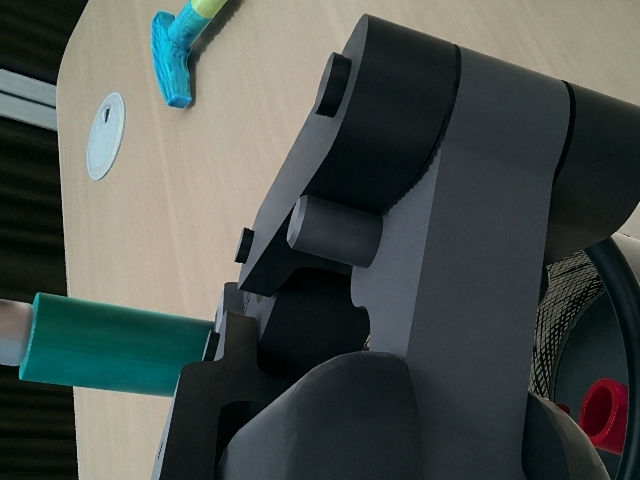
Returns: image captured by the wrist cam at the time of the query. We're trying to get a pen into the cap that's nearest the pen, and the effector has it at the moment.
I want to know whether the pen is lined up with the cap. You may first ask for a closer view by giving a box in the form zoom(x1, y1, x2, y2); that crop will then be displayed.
zoom(510, 350, 640, 480)
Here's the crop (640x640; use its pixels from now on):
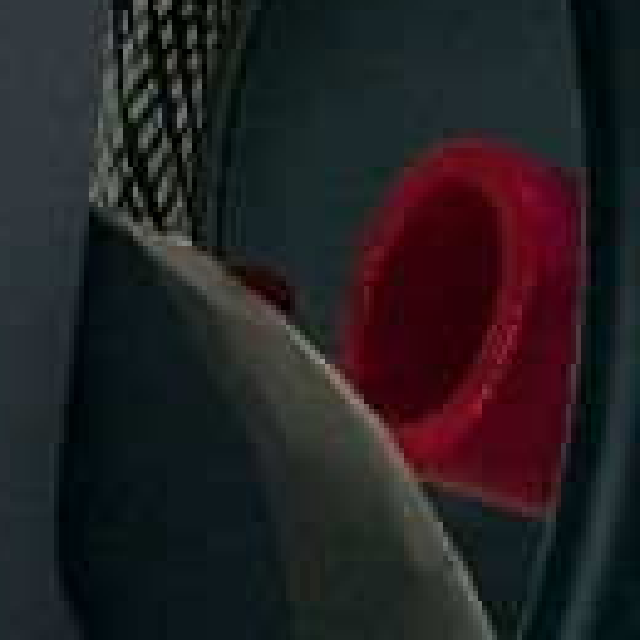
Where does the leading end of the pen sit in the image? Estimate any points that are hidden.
(283, 306)
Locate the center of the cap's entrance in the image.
(426, 300)
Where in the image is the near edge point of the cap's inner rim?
(489, 321)
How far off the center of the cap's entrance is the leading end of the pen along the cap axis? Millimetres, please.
3 mm
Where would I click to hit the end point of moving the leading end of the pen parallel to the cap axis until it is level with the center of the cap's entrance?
(345, 328)
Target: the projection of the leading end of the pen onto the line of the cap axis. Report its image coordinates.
(362, 276)
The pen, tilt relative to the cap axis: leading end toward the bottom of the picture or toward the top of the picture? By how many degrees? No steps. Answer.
9° up
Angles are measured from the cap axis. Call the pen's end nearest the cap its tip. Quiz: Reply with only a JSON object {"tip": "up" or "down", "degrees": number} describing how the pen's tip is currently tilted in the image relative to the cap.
{"tip": "up", "degrees": 9}
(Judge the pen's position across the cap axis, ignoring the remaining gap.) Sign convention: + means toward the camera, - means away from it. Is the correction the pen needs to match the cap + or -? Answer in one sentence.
The correction is +.
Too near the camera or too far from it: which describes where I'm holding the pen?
Too far from it.
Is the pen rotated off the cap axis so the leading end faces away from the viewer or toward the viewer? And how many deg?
18° away
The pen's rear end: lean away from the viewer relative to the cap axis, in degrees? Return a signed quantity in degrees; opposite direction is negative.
-18
